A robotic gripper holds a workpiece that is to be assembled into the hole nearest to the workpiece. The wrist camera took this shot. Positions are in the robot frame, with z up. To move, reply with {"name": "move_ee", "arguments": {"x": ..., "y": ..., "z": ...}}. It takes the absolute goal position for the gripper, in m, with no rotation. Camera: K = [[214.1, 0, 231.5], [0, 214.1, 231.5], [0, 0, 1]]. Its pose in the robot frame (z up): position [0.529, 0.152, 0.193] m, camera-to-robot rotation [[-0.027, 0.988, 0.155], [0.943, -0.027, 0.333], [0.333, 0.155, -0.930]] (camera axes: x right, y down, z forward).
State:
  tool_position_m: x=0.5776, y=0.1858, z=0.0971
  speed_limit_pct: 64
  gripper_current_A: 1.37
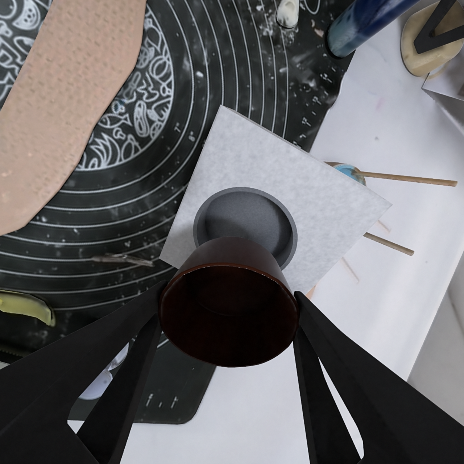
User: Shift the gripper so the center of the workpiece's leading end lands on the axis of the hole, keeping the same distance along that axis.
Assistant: {"name": "move_ee", "arguments": {"x": 0.5626, "y": 0.1861, "z": 0.1025}}

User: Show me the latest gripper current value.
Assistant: 1.37 A
